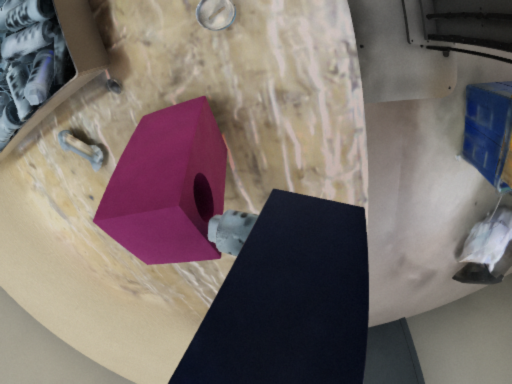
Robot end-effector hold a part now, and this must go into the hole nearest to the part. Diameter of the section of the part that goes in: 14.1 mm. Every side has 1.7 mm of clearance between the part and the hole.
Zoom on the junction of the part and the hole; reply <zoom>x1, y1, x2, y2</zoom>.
<zoom>110, 130, 320, 340</zoom>
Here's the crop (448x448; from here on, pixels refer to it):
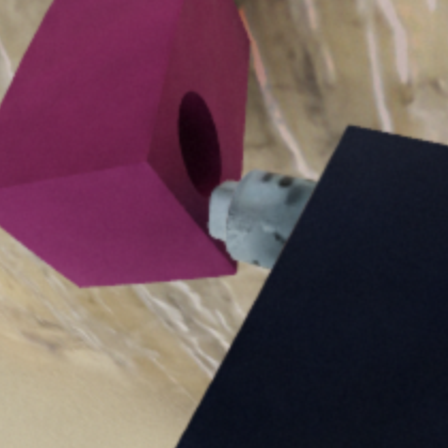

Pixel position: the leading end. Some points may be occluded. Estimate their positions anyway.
(217, 207)

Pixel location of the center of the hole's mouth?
(201, 144)

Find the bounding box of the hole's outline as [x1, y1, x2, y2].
[178, 91, 221, 198]

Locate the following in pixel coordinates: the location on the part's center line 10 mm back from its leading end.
(279, 222)

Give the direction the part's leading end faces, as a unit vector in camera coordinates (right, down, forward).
[-0.96, -0.18, 0.23]

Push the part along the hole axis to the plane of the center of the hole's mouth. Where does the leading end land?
(201, 209)

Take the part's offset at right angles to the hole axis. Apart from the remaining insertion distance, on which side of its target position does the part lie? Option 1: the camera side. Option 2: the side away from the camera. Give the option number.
1

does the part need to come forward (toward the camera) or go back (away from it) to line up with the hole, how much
back, 4.7 mm

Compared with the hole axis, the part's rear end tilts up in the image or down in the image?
down

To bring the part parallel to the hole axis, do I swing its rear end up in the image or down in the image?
up

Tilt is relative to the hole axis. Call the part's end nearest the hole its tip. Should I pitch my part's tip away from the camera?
No.

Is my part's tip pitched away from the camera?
Yes.

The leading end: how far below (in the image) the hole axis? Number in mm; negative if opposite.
10.0

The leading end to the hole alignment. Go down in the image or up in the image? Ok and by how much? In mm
up, 10.0 mm
